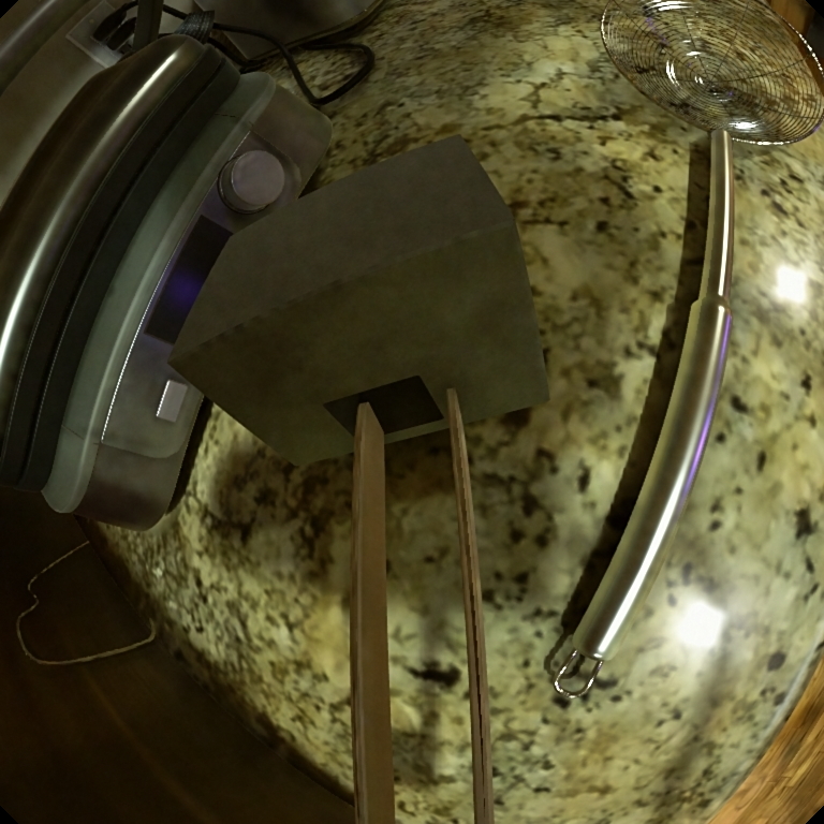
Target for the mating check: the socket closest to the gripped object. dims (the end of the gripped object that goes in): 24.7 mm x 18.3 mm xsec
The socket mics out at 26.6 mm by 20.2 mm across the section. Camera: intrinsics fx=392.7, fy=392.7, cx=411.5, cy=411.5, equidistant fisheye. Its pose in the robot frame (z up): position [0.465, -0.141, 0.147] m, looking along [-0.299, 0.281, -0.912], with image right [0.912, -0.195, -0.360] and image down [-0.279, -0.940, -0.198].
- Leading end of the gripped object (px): (412, 412)
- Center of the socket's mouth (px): (384, 411)
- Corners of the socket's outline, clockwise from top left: (321, 404), (418, 374), (444, 418), (358, 441)
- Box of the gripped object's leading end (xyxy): [357, 385, 462, 435]
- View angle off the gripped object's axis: 54 degrees
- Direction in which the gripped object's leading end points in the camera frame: [-0.03, -0.80, 0.59]
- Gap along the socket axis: 0.001 m
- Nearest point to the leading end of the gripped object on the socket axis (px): (385, 414)
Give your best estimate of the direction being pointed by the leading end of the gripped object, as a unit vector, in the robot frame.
[0.02, 0.93, -0.37]
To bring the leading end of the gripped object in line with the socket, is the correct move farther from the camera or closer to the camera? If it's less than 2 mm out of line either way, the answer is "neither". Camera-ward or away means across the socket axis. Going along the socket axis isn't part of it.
neither
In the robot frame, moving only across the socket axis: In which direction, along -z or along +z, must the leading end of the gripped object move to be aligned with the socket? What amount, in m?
+z, 0.002 m
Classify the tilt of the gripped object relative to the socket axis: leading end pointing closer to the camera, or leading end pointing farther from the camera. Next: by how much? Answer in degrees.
Farther, 1 degree
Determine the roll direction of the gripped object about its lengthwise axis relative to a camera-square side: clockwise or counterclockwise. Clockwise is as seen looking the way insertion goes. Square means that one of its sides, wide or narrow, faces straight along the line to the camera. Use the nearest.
Counterclockwise
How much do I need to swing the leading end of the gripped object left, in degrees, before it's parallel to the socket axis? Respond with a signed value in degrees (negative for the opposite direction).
1
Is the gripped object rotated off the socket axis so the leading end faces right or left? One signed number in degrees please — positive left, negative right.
-1
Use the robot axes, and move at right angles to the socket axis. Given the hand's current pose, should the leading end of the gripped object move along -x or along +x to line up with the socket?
-x
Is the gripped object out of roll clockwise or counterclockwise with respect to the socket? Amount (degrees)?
Clockwise, 9 degrees
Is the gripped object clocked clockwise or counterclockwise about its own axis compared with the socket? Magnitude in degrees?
Clockwise, 9 degrees
